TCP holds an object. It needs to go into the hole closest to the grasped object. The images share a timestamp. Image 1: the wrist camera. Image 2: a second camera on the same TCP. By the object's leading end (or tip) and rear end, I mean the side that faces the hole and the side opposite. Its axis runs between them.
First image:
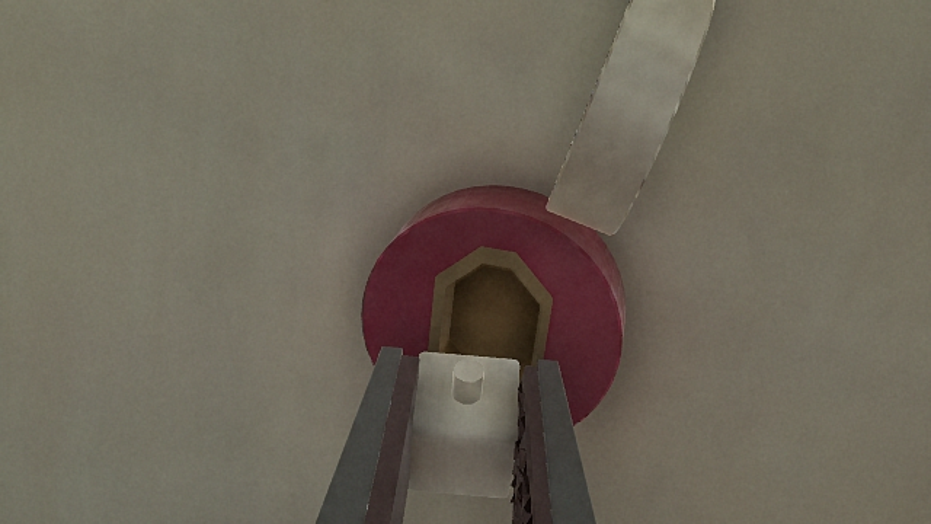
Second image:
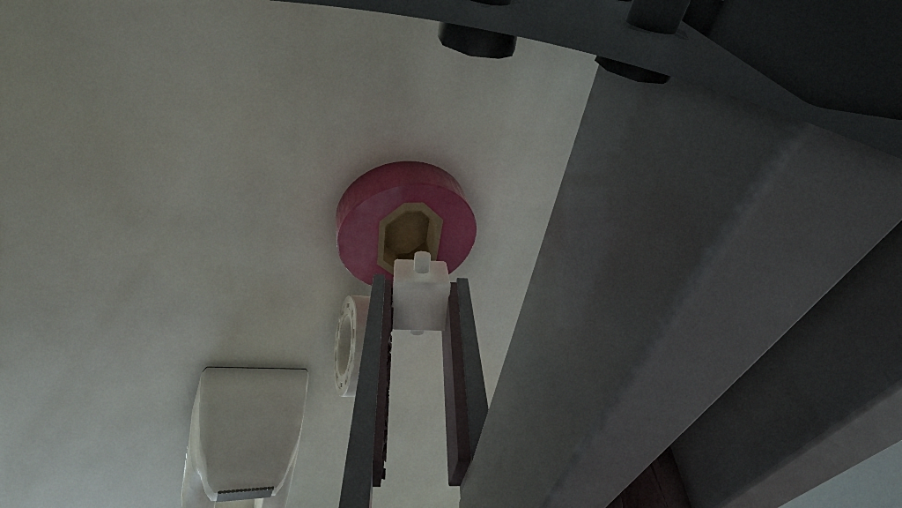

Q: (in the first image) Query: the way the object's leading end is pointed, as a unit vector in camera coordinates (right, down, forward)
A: [0.06, -0.67, 0.74]

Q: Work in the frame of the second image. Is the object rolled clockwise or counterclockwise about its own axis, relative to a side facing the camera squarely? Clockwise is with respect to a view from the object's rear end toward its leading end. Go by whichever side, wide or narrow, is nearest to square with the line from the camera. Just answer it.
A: Clockwise

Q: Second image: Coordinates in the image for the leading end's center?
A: (418, 282)

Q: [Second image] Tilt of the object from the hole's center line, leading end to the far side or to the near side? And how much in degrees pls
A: 20.9° to the far side

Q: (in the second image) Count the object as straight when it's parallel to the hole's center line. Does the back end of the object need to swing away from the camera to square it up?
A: Yes

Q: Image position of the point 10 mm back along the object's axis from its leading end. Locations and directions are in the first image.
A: (463, 431)

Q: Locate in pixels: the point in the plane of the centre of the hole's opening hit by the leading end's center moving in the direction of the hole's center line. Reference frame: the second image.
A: (409, 242)

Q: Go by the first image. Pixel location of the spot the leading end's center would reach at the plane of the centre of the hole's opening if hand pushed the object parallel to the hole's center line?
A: (488, 333)

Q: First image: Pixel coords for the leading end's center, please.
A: (466, 385)

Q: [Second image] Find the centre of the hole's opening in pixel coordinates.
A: (409, 242)

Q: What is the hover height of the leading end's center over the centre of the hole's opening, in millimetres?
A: 20.4

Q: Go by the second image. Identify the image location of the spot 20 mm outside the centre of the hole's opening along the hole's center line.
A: (419, 281)

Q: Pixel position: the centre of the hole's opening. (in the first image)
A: (487, 334)

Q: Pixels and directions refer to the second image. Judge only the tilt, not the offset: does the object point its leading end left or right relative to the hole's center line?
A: Right

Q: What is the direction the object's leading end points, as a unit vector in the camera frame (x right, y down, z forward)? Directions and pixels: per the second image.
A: [-0.10, -0.39, 0.91]

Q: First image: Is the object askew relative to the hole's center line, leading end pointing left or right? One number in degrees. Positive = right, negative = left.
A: -13.9

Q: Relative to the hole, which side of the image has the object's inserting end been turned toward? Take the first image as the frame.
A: Left
